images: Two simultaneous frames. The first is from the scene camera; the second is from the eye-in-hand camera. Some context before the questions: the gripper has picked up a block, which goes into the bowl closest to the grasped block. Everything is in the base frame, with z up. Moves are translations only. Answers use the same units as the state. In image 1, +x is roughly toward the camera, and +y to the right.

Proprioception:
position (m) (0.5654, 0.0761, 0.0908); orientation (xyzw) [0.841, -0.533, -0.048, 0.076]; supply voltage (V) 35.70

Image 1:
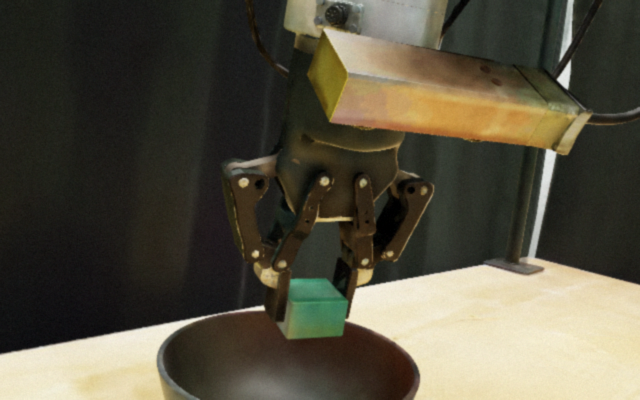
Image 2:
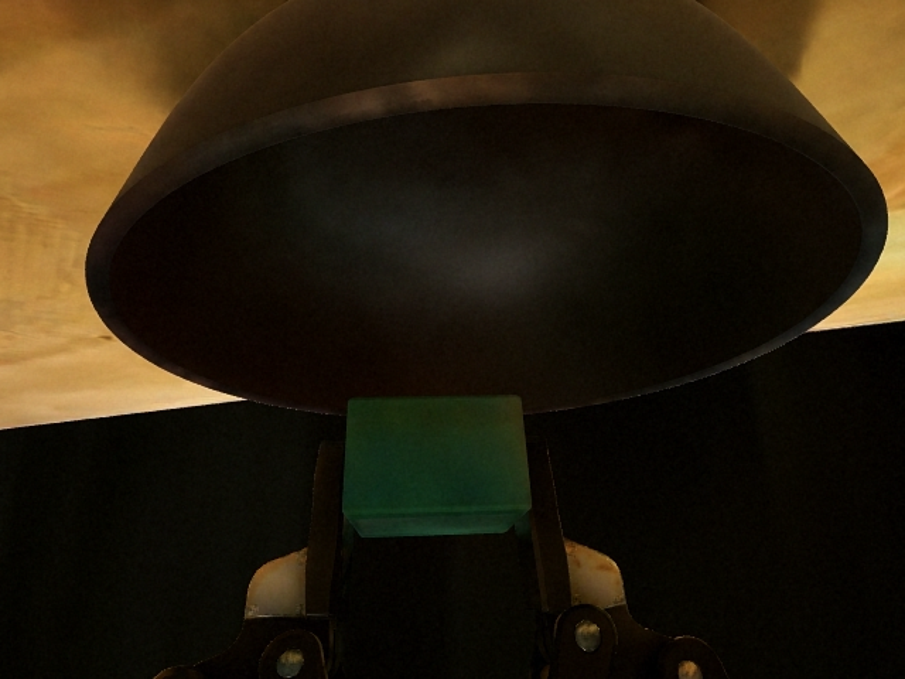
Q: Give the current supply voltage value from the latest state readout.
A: 35.70 V

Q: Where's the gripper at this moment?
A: (0.5654, 0.0761, 0.0908)

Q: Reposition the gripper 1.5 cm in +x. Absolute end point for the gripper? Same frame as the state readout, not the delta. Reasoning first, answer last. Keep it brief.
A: Now at (0.5654, 0.0761, 0.0908)
Move by (0.0150, 0.0000, 0.0000)
x: 0.5654 + 0.0150 = 0.5804
y: 0.0761 + 0.0000 = 0.0761
z: 0.0908 + 0.0000 = 0.0908
Answer: (0.5804, 0.0761, 0.0908)
